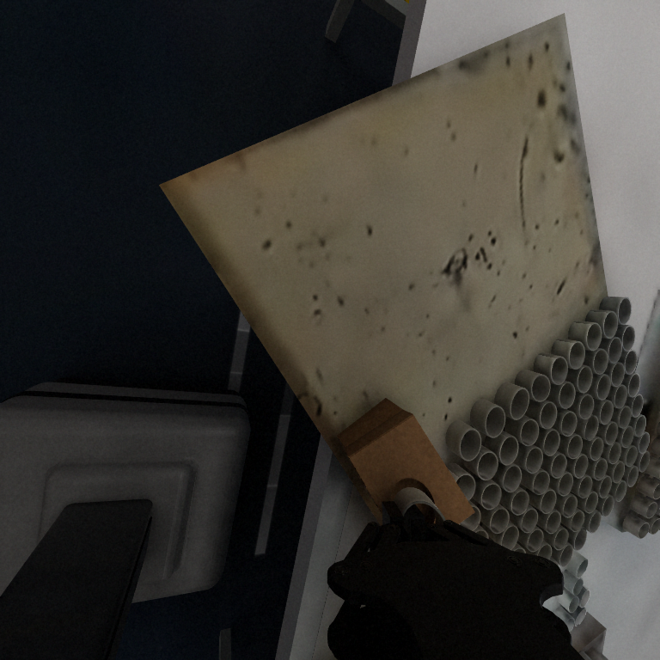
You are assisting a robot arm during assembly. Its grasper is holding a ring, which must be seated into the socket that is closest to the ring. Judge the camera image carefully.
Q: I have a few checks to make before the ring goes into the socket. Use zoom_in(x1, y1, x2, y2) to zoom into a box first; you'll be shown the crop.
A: zoom_in(340, 460, 470, 590)
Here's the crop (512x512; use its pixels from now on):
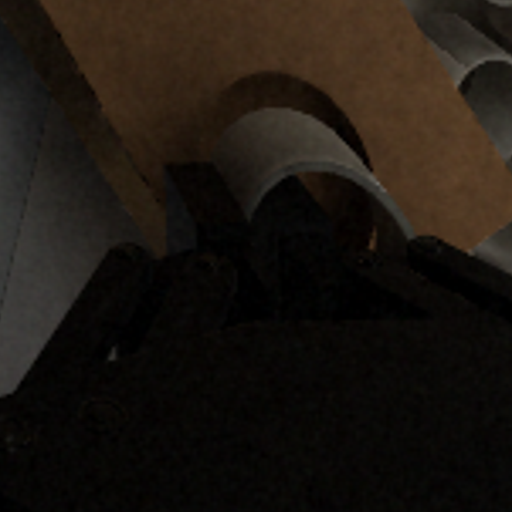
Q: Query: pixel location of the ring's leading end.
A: (293, 216)
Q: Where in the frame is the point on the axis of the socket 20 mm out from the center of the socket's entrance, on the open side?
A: (330, 242)
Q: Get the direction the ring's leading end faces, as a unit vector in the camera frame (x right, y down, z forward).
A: [-0.03, 0.13, 0.99]
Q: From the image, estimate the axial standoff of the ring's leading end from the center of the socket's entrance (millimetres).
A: 9 mm
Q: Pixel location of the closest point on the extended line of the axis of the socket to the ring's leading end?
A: (305, 205)
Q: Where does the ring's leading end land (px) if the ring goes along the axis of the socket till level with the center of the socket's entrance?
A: (275, 190)
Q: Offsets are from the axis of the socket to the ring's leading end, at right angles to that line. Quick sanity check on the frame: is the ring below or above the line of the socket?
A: Below
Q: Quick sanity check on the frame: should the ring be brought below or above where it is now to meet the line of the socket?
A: Above
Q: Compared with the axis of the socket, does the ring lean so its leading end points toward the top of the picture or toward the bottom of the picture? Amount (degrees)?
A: Up, 1.5°
